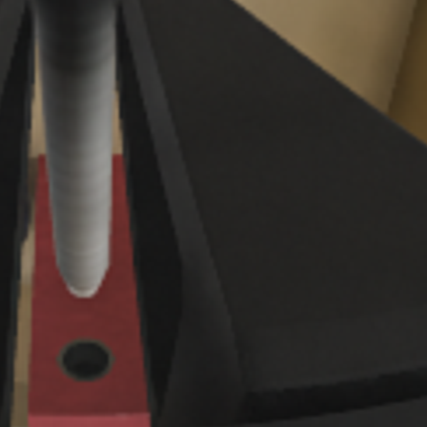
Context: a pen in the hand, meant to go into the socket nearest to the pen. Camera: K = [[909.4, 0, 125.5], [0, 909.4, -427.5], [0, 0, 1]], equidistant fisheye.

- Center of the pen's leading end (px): x=83, y=286
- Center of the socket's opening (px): x=85, y=359
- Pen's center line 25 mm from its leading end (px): x=82, y=247
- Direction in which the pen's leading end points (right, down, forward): [-0.02, 0.91, 0.42]
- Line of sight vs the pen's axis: 20°
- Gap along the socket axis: 33.3 mm
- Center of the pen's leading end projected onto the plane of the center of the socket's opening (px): x=86, y=352

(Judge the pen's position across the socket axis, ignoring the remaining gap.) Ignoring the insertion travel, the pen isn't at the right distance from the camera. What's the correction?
Bring it closer to the camera.

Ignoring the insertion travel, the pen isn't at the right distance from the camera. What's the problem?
It's too far from the camera.

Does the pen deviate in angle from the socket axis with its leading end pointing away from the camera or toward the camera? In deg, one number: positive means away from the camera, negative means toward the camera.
13

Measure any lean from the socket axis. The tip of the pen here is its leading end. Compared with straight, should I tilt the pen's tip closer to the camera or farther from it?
Closer to the camera.
